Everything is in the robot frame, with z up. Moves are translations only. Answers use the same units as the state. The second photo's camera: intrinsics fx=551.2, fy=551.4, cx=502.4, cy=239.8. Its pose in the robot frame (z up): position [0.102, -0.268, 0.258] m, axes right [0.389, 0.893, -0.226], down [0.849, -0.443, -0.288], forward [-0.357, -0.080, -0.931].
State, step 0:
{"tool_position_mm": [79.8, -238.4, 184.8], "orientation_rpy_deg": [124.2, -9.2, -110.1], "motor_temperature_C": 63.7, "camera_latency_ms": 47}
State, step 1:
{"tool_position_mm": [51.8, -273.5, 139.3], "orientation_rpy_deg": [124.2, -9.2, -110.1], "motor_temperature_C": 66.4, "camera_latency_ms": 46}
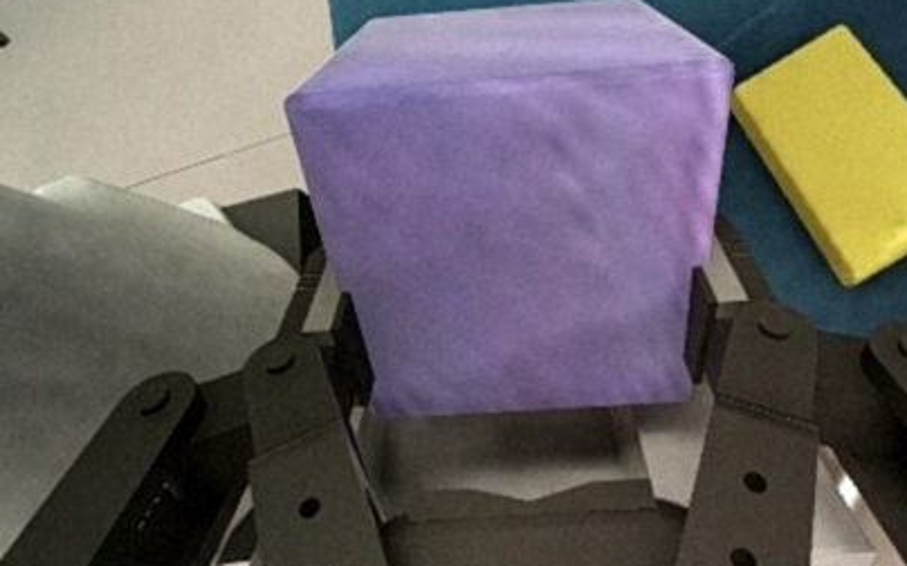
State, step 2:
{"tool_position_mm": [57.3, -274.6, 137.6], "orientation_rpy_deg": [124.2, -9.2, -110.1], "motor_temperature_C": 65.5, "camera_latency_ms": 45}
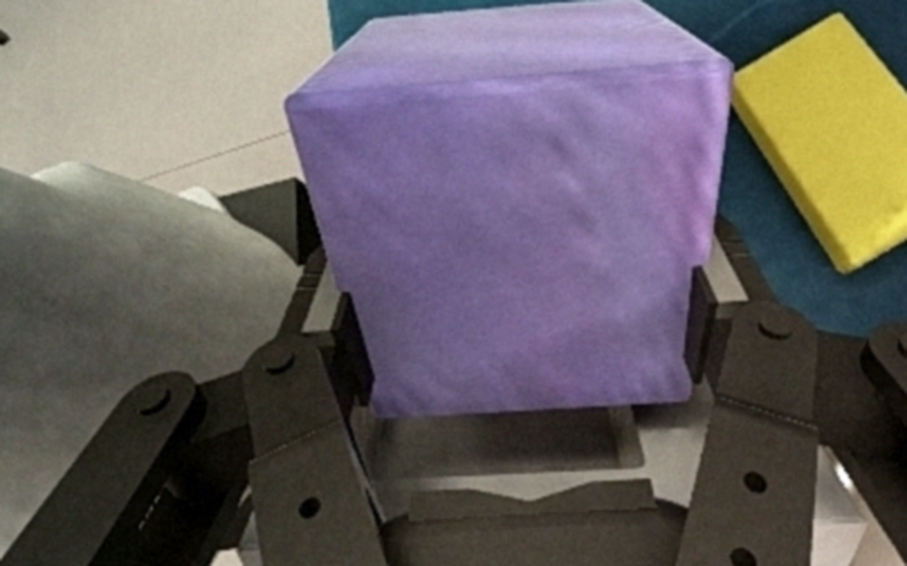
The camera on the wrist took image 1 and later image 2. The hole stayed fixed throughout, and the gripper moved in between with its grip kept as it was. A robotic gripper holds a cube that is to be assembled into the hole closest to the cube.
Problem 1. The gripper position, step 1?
[51.8, -273.5, 139.3]
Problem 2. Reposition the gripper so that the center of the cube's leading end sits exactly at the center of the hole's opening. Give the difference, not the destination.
[7.5, -15.5, -6.0]
